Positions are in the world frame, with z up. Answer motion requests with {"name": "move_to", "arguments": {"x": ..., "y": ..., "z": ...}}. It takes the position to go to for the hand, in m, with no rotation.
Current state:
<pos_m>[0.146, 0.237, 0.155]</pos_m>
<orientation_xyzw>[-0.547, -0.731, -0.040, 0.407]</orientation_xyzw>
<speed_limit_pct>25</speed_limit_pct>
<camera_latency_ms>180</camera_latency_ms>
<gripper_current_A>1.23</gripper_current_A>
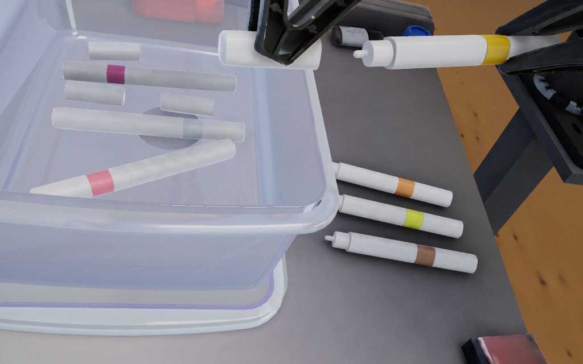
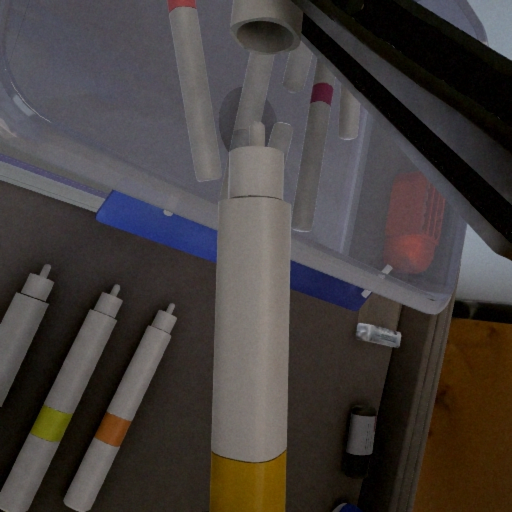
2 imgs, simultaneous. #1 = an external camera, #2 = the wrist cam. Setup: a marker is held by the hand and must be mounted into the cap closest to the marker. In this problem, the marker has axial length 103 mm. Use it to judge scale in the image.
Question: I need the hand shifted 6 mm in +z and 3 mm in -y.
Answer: {"name": "move_to", "arguments": {"x": 0.146, "y": 0.234, "z": 0.161}}

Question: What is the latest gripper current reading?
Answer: 1.23 A
